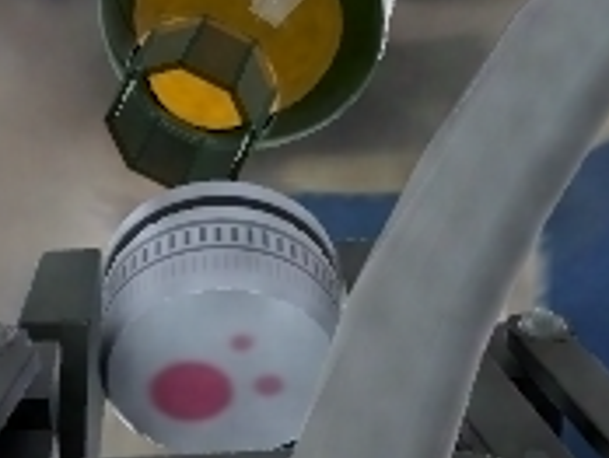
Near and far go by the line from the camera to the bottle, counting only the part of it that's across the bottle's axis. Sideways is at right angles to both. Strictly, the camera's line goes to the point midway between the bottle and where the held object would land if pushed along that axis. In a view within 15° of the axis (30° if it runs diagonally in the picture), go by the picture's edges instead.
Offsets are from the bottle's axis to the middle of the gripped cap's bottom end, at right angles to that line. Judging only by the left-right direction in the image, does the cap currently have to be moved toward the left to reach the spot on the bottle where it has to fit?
Yes
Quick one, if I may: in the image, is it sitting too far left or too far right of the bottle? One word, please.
right
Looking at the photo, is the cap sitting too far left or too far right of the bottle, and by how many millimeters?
Too far right, 13.2 mm
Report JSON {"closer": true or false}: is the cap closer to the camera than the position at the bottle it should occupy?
{"closer": true}
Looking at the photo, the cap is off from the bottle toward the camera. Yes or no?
Yes
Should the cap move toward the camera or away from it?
away
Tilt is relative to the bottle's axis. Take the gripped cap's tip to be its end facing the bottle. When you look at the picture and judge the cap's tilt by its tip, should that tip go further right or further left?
The tip should go further right.
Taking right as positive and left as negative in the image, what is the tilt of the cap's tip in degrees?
-14.2°
